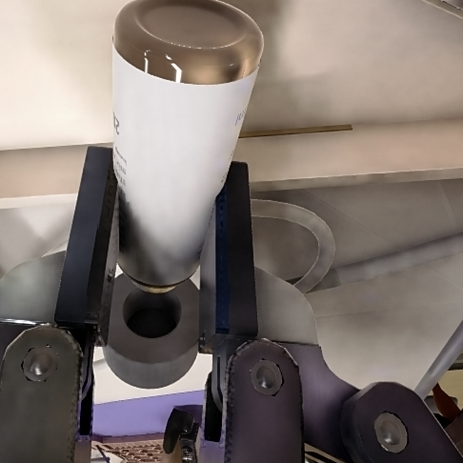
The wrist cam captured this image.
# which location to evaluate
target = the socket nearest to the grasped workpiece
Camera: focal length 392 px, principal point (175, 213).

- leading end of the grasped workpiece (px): (155, 268)
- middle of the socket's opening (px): (152, 309)
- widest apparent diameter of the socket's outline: 59 px
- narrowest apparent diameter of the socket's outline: 54 px
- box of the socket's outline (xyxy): [122, 284, 181, 338]
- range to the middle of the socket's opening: 17.7 cm
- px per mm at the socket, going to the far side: 2.1
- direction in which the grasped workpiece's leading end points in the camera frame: [-0.11, 0.65, 0.75]
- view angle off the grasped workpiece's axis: 33 deg
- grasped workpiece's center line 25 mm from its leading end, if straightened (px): (158, 210)
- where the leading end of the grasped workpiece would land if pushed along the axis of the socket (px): (151, 353)
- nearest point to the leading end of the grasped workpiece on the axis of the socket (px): (155, 217)

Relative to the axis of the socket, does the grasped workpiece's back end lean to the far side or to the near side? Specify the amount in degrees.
1 deg to the near side

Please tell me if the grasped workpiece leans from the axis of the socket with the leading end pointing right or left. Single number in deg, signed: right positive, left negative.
-3

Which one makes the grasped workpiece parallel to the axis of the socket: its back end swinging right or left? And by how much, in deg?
3 deg left

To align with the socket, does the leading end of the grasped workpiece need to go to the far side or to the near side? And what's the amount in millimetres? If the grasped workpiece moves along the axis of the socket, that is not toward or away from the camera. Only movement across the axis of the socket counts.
19 mm to the far side

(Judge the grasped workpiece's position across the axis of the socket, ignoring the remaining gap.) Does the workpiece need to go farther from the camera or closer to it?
Farther from the camera, by 19 mm.
